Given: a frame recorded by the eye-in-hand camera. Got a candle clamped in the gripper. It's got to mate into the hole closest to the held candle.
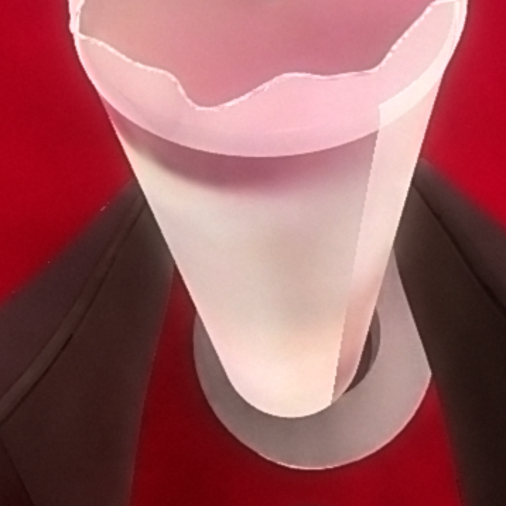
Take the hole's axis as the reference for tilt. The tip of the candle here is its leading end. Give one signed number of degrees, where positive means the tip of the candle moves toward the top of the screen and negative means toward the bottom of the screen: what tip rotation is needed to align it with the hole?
5
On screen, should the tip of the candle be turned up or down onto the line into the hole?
up
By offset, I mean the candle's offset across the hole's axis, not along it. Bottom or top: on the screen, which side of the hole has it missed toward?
bottom
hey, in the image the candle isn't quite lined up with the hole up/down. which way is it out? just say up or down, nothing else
down
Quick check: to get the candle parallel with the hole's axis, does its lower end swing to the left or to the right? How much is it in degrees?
Left, 1 degree
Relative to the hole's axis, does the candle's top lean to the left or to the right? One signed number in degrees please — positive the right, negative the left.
-1
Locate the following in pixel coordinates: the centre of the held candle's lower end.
x=291, y=341
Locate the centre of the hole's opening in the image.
x=314, y=327
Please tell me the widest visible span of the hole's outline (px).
138 px
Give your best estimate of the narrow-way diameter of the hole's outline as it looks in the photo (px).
131 px
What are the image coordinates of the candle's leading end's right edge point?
x=360, y=341
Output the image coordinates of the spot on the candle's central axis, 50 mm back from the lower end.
x=288, y=289
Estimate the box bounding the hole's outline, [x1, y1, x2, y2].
[248, 263, 380, 400]
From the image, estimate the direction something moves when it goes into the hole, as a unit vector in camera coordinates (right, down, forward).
[-0.02, 0.52, 0.85]
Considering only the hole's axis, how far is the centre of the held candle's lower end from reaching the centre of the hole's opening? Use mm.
Hard to tell when looking along the axis: about 0 to 22 mm. A side view would help.
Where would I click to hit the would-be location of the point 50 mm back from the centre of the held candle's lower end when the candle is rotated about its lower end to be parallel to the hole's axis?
x=290, y=304
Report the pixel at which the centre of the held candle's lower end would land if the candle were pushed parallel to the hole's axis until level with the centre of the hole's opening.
x=291, y=348
